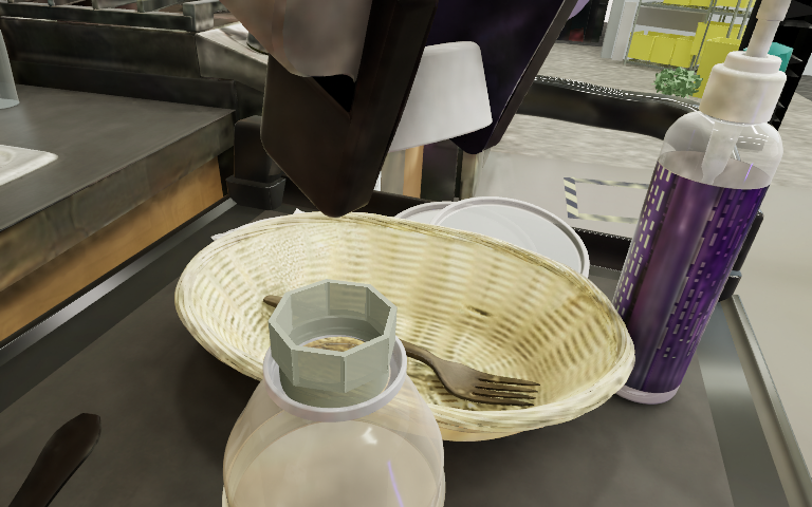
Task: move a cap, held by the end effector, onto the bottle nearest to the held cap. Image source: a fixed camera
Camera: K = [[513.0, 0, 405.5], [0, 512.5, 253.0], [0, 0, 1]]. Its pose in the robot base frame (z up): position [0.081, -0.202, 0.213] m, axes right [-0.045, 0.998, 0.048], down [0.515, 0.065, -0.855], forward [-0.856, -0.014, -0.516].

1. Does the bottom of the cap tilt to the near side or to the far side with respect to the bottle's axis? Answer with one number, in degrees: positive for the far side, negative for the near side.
-15

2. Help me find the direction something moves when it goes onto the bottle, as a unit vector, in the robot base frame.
[0.00, 0.00, -1.00]

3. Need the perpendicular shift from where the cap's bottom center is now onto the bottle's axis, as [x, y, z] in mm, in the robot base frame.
[0.8, -13.0, 0.0]

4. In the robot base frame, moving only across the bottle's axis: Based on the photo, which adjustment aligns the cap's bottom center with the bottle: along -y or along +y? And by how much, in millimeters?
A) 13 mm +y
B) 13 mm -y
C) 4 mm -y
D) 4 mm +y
B

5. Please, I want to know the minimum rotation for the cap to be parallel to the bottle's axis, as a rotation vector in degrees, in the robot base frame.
[-15, 13, 0]

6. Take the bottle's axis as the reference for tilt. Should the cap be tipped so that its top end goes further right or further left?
right

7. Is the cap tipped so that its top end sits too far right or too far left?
left
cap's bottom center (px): (400, 141)
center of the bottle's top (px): (334, 313)
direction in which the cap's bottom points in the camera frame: [0.20, 0.94, 0.29]
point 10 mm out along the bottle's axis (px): (333, 276)
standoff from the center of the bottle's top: 40 mm
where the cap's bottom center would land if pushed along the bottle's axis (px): (392, 315)
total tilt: 20°
